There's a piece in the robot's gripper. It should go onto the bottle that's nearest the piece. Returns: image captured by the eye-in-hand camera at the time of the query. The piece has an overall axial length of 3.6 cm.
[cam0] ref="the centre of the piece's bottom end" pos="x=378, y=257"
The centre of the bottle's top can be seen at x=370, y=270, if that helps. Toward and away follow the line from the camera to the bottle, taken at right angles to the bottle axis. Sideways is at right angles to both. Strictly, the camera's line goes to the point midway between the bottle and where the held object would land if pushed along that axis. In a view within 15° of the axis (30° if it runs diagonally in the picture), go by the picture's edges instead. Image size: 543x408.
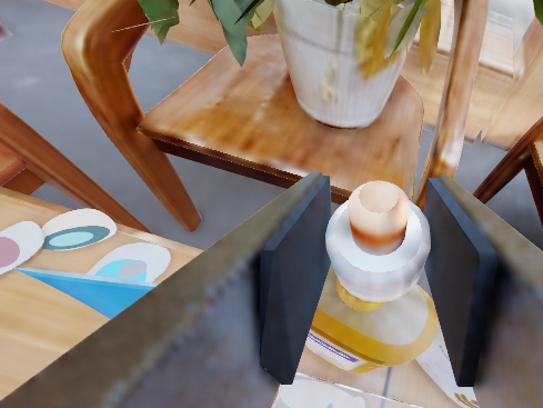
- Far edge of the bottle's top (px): x=383, y=244
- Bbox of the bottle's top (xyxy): [338, 241, 402, 303]
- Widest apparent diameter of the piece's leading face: 90 px
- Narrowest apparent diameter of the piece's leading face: 83 px
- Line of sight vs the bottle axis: 21.2°
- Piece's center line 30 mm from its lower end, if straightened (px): x=399, y=213
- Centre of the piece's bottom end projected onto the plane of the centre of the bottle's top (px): x=372, y=271
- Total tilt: 10.3°
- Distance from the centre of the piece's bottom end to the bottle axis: 0.5 mm
